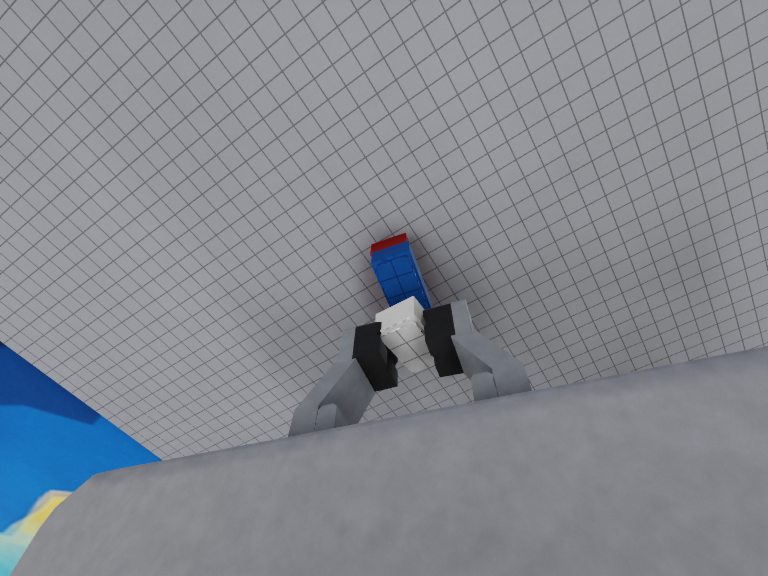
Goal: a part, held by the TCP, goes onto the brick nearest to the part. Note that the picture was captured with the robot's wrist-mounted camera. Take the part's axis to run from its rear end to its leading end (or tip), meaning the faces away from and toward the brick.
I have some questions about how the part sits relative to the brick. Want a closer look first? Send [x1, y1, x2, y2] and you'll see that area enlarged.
[300, 180, 520, 400]
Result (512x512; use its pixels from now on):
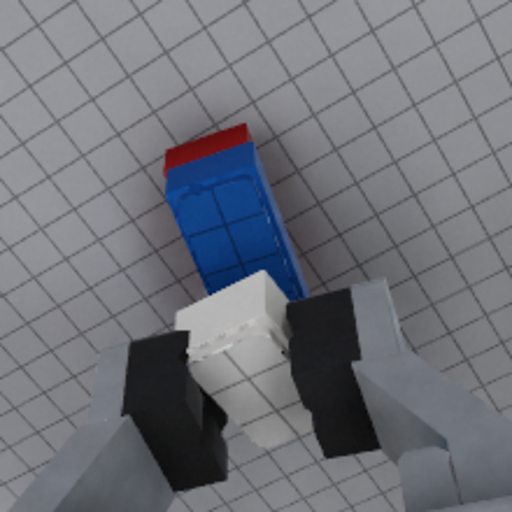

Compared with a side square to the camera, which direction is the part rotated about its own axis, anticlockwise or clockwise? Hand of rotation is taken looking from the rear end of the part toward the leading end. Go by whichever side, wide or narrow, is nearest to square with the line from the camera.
anticlockwise

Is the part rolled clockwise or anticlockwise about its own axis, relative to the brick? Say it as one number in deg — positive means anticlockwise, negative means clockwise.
+13

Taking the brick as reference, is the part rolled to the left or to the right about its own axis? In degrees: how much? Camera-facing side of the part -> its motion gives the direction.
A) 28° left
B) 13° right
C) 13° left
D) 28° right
C

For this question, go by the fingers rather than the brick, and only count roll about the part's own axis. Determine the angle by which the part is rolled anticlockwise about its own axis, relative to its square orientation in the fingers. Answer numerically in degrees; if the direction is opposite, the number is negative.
+14

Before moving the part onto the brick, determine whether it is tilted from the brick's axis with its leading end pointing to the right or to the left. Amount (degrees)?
right, 1°

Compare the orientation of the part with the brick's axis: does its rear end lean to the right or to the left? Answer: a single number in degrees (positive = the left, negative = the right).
+1

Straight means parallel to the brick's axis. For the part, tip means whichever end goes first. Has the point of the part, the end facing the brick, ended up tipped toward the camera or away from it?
Toward the camera

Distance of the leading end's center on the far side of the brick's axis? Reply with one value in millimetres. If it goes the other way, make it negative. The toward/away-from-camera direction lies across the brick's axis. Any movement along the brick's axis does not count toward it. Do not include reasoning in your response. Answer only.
-3.2
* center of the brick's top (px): (257, 302)
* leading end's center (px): (260, 340)
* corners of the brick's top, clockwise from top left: (170, 202), (251, 175), (333, 391), (261, 411)
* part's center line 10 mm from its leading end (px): (262, 387)
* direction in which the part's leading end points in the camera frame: [0.03, -0.61, 0.79]
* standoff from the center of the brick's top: 16.0 mm
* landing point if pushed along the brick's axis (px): (256, 286)
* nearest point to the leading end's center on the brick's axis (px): (260, 357)
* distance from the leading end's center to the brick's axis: 3.2 mm
